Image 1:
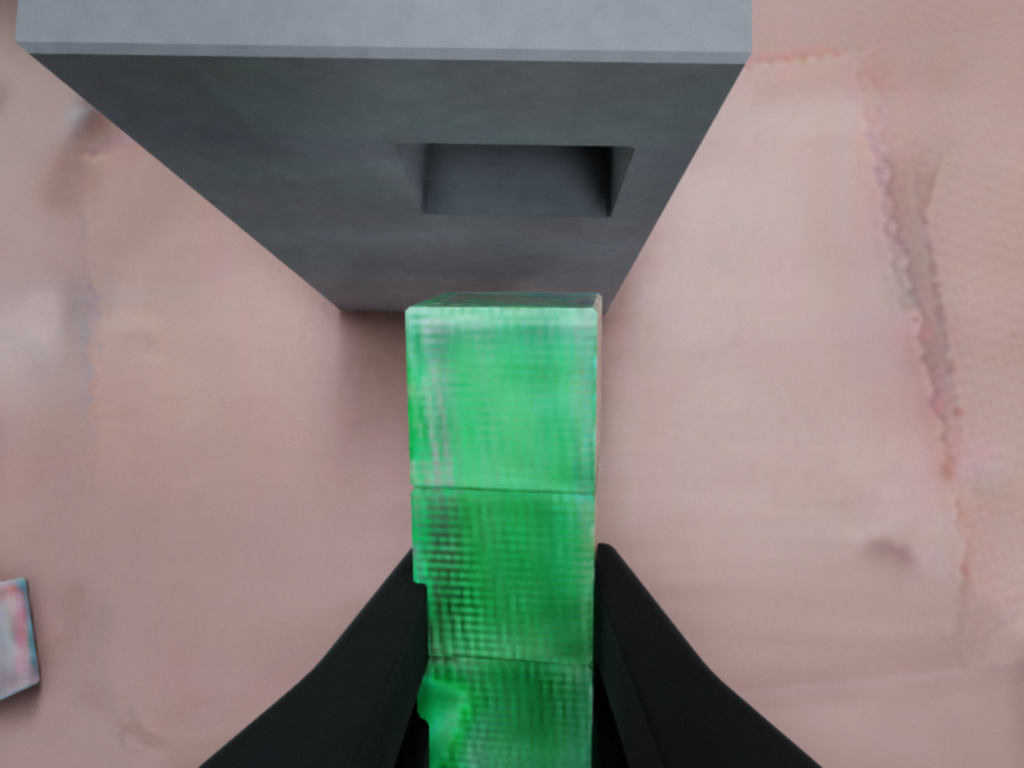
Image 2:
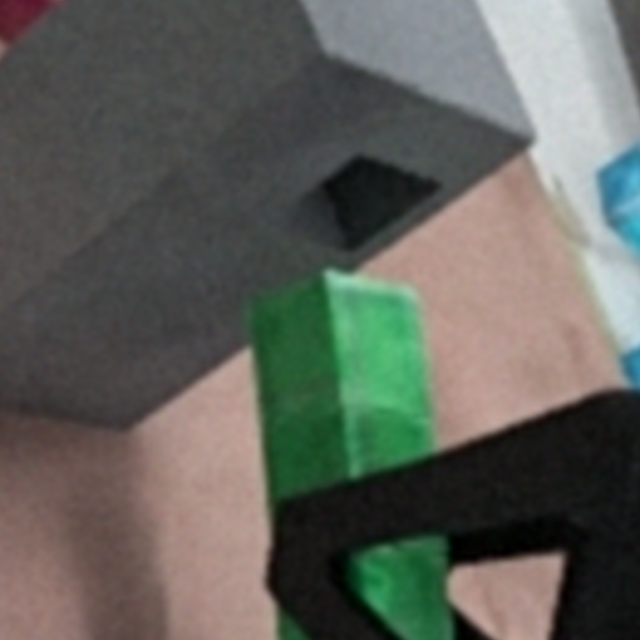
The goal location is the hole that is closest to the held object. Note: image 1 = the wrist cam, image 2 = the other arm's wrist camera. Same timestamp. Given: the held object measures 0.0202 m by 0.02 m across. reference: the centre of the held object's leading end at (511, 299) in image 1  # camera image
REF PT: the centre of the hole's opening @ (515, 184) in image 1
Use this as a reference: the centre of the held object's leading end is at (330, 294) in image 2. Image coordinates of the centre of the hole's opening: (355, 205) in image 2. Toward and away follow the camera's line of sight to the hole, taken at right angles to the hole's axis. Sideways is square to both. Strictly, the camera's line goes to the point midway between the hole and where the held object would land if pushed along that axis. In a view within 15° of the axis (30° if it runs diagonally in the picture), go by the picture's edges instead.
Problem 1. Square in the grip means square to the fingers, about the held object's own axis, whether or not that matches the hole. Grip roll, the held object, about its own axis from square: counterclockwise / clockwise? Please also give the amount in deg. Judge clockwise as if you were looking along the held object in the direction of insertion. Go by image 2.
Counterclockwise, 7°
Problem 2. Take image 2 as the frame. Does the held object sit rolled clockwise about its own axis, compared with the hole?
No
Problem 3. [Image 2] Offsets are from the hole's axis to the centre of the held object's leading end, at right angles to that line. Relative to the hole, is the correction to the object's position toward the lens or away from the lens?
Toward the lens
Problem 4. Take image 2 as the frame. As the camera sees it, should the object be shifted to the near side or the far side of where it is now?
the near side
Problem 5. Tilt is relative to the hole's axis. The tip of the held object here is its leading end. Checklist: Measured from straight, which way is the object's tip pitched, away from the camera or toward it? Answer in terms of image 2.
The tip is pitched 10° toward the camera.
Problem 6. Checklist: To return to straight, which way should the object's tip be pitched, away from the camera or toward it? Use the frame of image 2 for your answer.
The tip should be pitched 10° away from the camera.
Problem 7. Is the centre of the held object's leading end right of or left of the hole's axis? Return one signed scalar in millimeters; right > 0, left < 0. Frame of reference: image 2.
-9
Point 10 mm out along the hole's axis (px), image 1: (513, 279)
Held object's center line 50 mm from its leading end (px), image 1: (514, 693)
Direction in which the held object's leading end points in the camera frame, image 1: [-0.01, -0.98, -0.19]
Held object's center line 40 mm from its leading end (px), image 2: (358, 557)
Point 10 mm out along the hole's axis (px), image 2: (377, 262)
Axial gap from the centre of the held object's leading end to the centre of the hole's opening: 10 mm
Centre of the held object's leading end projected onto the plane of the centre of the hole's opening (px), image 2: (309, 237)
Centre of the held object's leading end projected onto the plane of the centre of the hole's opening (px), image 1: (513, 214)
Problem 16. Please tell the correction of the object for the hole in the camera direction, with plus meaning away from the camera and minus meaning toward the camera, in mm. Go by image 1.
-10 mm
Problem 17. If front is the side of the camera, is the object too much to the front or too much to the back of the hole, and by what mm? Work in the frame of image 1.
Too much to the back, 10 mm.
